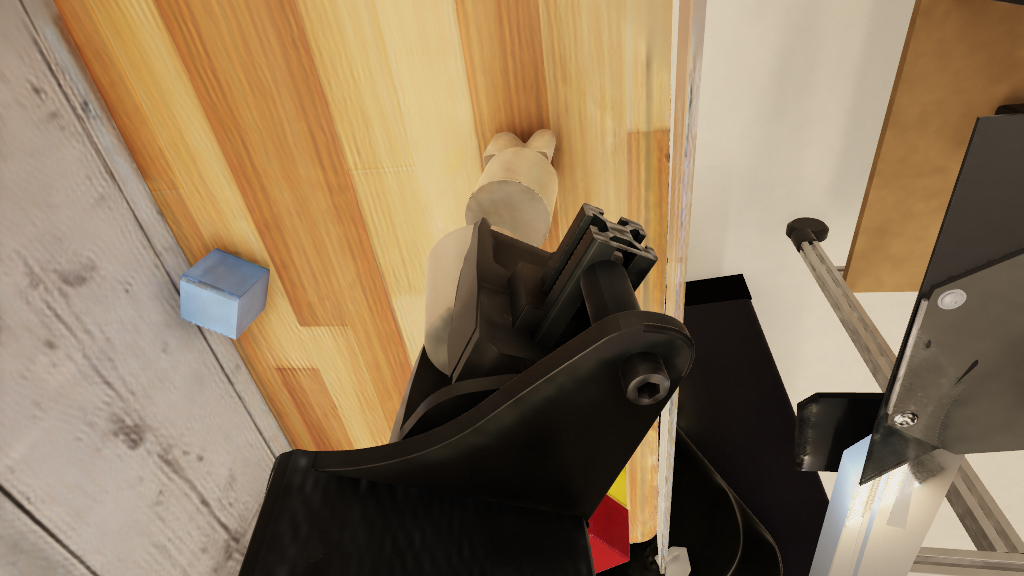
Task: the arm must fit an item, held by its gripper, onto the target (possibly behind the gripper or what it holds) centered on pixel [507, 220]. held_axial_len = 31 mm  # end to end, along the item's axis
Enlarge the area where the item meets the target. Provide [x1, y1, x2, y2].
[370, 140, 630, 400]
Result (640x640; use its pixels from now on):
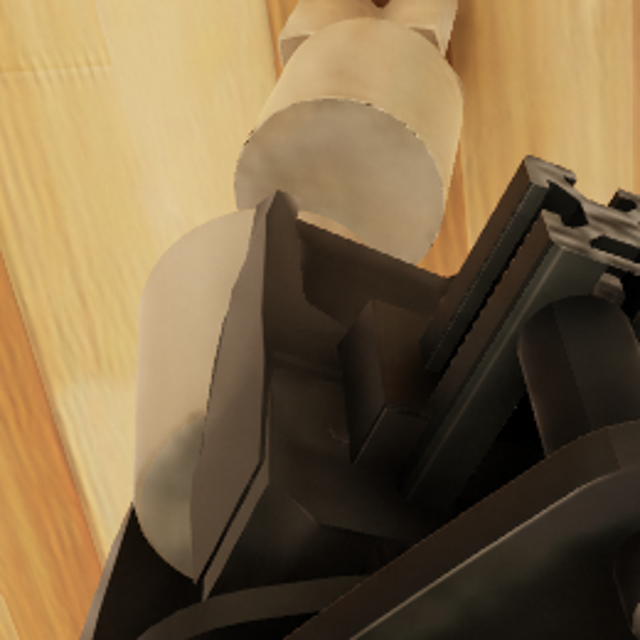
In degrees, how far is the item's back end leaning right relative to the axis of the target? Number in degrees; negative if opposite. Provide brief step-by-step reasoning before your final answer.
Leading end at (267, 310)
10 mm back along its center line: (272, 366)
If it were straight, that would be at (248, 359)
The difference has a component of 25.6 px right
At about 9.32 px/mm, that's 25.6 / 9.32 = 2.7 mm
Its back end leans asin(2.7 / 10) = 16° that way, so its leading end points left
Answer: +16
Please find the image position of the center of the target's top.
(338, 198)
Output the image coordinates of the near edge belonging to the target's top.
(373, 104)
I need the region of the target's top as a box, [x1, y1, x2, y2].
[233, 97, 444, 290]
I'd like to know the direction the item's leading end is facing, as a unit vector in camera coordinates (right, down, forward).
[-0.11, -0.63, 0.77]
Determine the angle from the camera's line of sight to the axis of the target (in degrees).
28
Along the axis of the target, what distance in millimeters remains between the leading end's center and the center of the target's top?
30.4 mm
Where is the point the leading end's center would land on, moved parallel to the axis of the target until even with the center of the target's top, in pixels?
(314, 191)
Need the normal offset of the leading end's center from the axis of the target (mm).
3.3
